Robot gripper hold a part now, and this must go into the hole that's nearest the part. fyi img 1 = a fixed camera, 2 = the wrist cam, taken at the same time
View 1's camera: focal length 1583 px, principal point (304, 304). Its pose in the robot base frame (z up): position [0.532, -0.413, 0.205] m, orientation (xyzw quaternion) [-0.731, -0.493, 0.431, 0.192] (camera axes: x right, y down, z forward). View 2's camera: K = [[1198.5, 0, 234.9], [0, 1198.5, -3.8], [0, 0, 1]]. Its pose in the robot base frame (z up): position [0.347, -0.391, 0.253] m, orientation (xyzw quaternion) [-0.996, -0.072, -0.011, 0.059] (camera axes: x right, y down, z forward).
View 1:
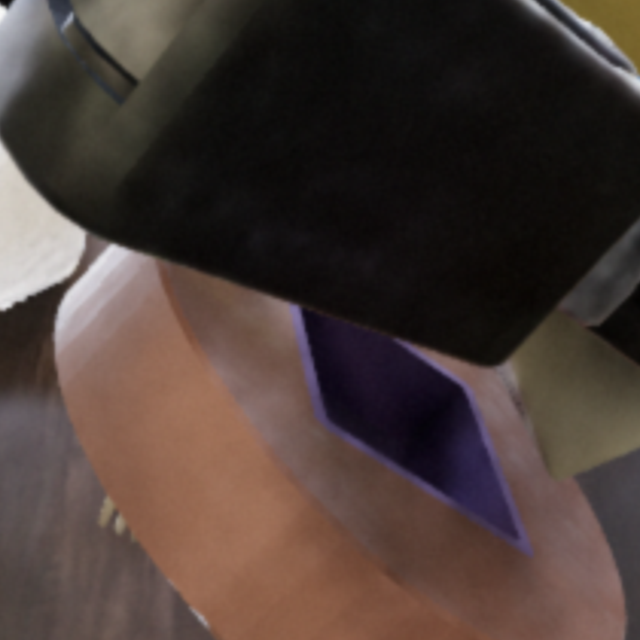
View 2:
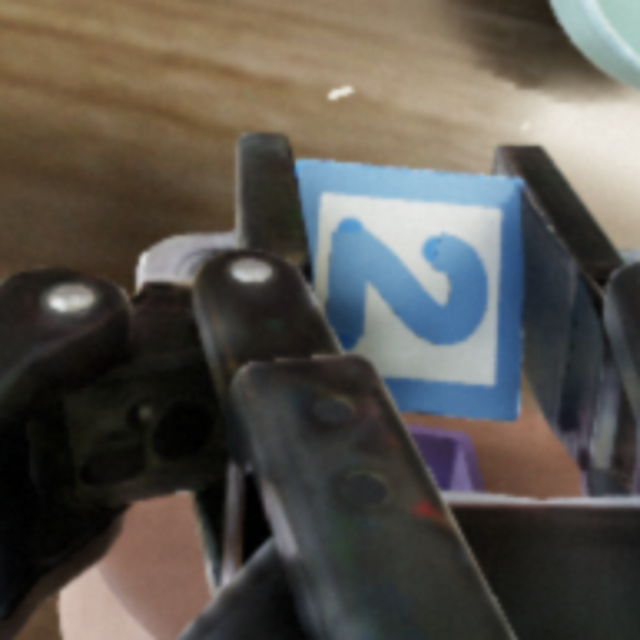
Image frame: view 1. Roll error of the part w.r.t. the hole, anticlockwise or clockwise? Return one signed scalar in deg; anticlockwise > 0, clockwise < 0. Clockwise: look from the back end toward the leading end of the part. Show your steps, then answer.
Across its leading end, its midline runs from (448, 224) to (517, 415)
Matched to the hole, that would run from (448, 224) to (517, 415)
So it's rolled about 0°
Final answer: 0
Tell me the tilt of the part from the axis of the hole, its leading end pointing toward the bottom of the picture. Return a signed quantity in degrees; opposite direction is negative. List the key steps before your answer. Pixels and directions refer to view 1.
Leading end at (484, 324)
10 mm back along its center line: (560, 293)
If it were straight, that would be at (542, 269)
The difference has a component of 29.6 px toward the bottom of the picture
At about 8.25 px/mm, that's 29.6 / 8.25 = 3.6 mm
Its back end leans asin(3.6 / 10) = 21° that way, so its leading end points toward the top of the picture
Final answer: -21
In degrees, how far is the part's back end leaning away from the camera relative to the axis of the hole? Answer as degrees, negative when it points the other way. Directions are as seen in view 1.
19
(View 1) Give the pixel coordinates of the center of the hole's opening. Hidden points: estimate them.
(402, 402)
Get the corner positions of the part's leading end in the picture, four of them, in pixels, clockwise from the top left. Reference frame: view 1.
(417, 165), (484, 291), (554, 489), (484, 350)
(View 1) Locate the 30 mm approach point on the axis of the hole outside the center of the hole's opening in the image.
(575, 240)
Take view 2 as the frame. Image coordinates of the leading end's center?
(380, 401)
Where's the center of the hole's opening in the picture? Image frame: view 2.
(364, 494)
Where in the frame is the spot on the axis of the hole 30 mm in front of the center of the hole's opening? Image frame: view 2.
(403, 301)
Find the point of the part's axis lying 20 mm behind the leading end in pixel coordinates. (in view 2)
(388, 251)
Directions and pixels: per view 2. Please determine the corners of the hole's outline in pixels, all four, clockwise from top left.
(251, 409), (458, 438), (501, 598), (250, 564)
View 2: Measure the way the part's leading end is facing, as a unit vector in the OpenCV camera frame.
[-0.09, 0.97, -0.23]
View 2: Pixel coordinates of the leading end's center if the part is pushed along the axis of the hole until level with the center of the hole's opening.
(361, 493)
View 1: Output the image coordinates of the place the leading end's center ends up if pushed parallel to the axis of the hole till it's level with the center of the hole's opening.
(403, 401)
